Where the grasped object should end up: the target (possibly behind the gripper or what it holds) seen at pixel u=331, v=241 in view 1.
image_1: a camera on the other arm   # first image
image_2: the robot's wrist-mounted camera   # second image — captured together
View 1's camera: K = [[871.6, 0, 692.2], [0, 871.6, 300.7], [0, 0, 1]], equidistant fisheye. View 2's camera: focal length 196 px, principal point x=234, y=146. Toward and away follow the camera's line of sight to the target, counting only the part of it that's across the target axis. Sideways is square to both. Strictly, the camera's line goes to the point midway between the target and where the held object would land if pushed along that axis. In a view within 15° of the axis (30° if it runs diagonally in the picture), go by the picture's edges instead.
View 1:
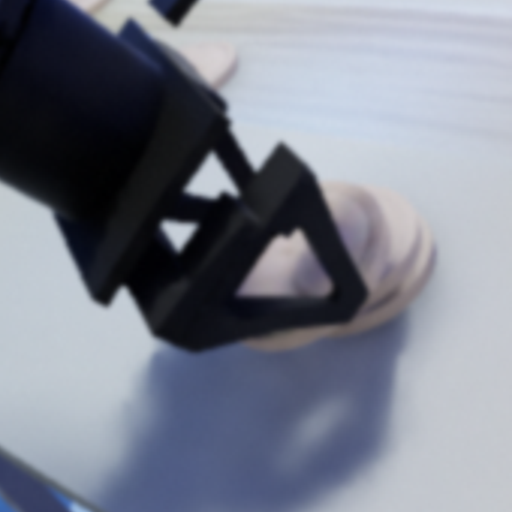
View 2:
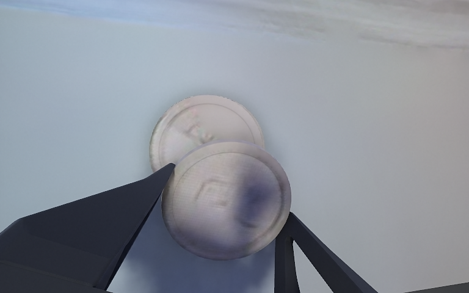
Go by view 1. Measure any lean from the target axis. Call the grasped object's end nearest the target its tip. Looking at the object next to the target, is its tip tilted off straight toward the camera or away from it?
Its tip is tilted off away from the camera.
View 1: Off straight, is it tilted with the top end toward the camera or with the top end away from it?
Top toward
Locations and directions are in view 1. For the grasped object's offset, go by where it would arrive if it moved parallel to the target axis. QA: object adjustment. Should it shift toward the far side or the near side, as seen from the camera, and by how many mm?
Far side, 26.8 mm
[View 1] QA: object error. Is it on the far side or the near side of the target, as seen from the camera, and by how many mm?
Near side, 26.8 mm
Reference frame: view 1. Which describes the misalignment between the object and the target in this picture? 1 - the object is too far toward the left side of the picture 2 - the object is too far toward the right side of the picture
1
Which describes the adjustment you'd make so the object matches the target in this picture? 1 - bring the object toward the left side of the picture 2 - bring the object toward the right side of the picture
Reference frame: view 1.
2
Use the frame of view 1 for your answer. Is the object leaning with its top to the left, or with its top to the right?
Top to the left
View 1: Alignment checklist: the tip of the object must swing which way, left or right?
left
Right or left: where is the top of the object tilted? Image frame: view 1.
left
